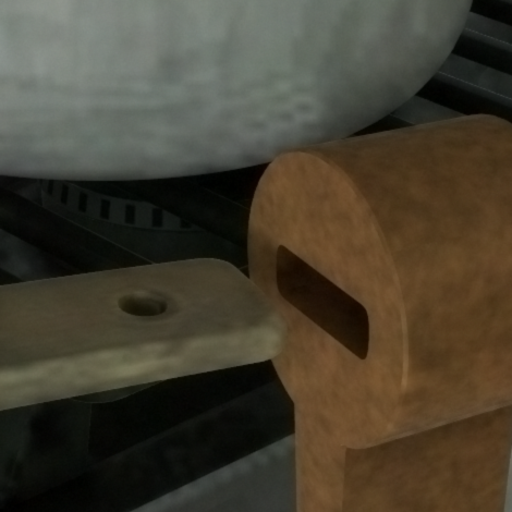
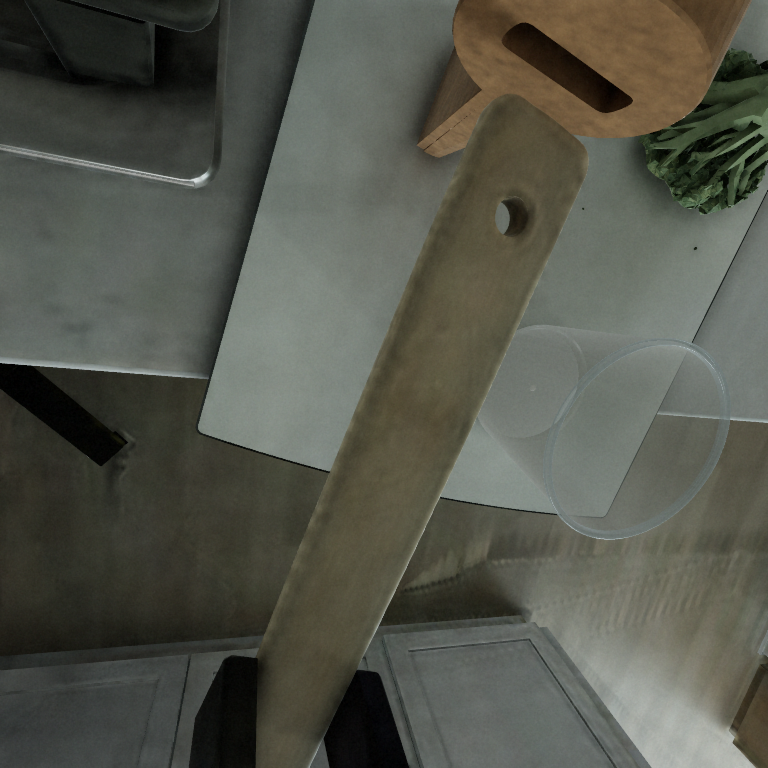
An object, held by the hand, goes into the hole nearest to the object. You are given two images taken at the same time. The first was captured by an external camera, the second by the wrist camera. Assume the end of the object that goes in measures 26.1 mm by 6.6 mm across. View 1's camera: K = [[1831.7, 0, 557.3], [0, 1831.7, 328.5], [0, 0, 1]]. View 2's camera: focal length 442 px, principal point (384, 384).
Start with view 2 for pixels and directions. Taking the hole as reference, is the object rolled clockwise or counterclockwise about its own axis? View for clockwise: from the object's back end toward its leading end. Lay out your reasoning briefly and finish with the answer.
Across its leading end, its midline runs from (504, 88) to (584, 149)
Matched to the hole, that would run from (502, 89) to (586, 148)
So it's rolled about 3° clockwise
Final answer: Clockwise
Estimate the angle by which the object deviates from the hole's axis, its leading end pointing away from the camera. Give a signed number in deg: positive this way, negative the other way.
4
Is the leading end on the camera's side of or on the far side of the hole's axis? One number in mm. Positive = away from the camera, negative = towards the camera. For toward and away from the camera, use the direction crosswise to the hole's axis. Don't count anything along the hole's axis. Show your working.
View 2: leading end at (546, 120), hole at (567, 72)
View 1: leading end at (262, 303), hole at (321, 301)
Let g be the gap along the axis, d the offset away from view 2's camera, and s the offset to the right in view 2
s ≈ -0.1 mm
In view 2 it looks 8.1 mm out along the axis: 0.88 g + 0.48 d = 8.1
In view 1 it looks -1.8 mm across the axis (down is positive): 1.0 d + 0.08 s = -1.8
Solving: g = 10.2 mm, d = -1.8 mm
Final answer: -1.8
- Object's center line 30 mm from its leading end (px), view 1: (80, 333)
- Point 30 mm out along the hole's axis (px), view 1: (149, 342)
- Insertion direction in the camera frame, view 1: [0.79, -0.22, 0.57]
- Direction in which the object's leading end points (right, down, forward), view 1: [0.81, -0.16, 0.56]
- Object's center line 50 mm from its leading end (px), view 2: (443, 353)
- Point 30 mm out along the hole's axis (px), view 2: (503, 220)
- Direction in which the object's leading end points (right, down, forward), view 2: [0.39, -0.91, -0.12]
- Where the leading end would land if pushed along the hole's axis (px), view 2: (569, 66)
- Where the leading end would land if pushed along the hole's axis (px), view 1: (318, 290)
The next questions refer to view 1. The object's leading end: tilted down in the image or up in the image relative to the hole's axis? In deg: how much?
Down, 4°
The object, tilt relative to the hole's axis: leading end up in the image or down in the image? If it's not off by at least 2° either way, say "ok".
Down
